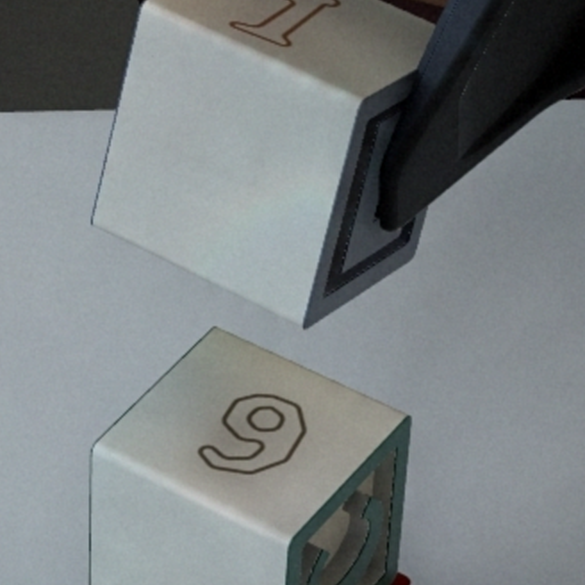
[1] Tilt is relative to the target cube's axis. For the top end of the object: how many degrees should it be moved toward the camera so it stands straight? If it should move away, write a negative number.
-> +13.0°
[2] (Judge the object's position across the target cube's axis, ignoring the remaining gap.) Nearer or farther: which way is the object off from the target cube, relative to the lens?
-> Farther
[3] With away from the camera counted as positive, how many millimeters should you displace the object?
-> -0.9 mm
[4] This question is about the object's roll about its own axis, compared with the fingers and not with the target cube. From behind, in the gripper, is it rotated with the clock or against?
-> against
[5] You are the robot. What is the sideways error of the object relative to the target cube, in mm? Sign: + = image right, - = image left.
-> -1.3 mm
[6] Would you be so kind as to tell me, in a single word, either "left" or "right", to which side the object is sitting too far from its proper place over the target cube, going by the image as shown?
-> left
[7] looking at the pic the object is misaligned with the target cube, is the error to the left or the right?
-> to the left
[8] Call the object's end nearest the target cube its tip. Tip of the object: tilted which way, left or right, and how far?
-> 10.7° to the left
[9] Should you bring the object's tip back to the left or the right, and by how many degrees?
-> The right, 10.7°
